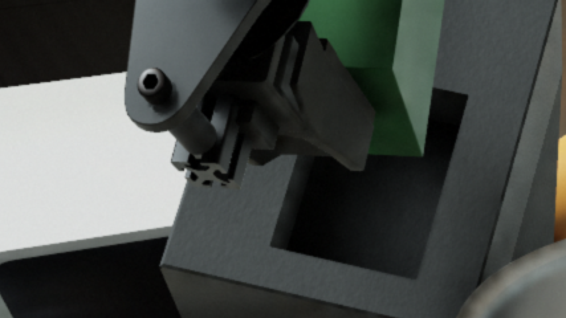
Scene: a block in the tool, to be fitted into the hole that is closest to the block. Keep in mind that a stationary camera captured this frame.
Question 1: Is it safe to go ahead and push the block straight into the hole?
No. Tilt the block's rear end 5 deg to the right and 2 deg toward the viewer, pivoting on its leading end. Turn it 8 deg clockwise, as seen from its rear end. Shift the block 3.7 mm to the left and 10.4 mm toward the viewer. Then guide it straight in.
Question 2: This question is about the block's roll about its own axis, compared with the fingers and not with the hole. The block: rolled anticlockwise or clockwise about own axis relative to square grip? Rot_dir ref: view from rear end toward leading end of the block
anticlockwise
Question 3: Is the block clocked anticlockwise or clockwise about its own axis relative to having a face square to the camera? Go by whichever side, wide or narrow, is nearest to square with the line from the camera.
clockwise
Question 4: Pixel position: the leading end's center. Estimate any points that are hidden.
[369, 68]
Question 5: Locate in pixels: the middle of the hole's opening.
[369, 170]
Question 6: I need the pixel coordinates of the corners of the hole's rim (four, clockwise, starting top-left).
[325, 64], [468, 95], [416, 280], [269, 246]
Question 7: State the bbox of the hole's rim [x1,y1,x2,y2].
[269, 64, 468, 280]
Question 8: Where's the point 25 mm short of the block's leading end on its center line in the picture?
[347, 7]
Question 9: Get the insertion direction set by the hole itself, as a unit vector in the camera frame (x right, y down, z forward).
[0.10, 0.37, 0.92]
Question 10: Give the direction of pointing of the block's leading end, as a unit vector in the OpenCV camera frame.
[0.19, 0.39, 0.90]
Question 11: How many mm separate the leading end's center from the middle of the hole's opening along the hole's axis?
25.3 mm
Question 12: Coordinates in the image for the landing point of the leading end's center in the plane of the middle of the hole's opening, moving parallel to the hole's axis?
[379, 121]
